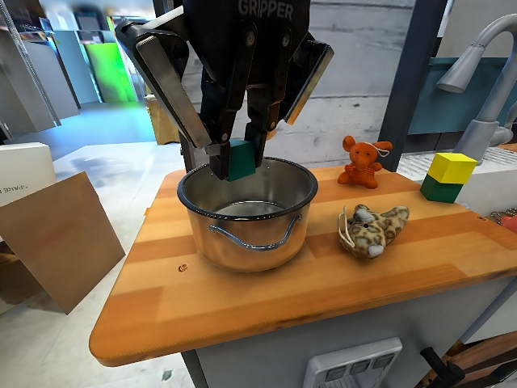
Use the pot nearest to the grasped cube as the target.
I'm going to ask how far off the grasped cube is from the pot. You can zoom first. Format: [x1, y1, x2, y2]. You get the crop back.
[60, 30, 320, 290]
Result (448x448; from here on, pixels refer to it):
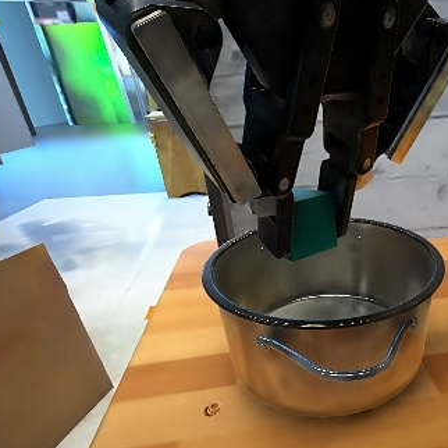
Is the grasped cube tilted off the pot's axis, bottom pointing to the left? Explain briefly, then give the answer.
Bottom at (301, 247)
20 mm back along its center line: (295, 212)
If it were straight, that would be at (298, 212)
The difference has a component of 2.4 px to the left
At about 1.92 px/mm, that's 2.4 / 1.92 = 1.2 mm
Its upper end leans asin(1.2 / 20) = 3° that way, so its bottom points to the right
Final answer: No
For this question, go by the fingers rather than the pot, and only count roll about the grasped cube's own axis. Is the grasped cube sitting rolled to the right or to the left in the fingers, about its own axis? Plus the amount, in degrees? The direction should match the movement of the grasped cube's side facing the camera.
0°
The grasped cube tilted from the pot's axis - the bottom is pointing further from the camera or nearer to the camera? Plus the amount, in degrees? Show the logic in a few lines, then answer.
If it were straight, the grasped cube would be seen about 66° from end-on
It's seen about 71° from end-on
Its upper end leans 71 - 66 = 5° further from the camera, so its bottom points nearer to the camera
Final answer: Nearer, 5°
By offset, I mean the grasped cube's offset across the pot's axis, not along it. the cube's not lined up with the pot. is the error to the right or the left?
to the left
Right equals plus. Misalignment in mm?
-12.7 mm
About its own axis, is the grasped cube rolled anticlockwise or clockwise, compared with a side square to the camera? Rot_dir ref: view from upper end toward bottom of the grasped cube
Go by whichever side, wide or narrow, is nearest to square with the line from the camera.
Anticlockwise
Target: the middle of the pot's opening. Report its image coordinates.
(324, 255)
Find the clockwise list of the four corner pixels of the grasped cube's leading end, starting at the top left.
(265, 249), (307, 235), (338, 246), (292, 262)
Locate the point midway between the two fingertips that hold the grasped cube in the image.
(304, 240)
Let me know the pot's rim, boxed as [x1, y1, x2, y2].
[211, 218, 434, 319]
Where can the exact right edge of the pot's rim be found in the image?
(430, 249)
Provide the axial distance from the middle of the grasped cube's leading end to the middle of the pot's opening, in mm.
4.1 mm
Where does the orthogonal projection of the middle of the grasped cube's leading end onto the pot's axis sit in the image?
(324, 248)
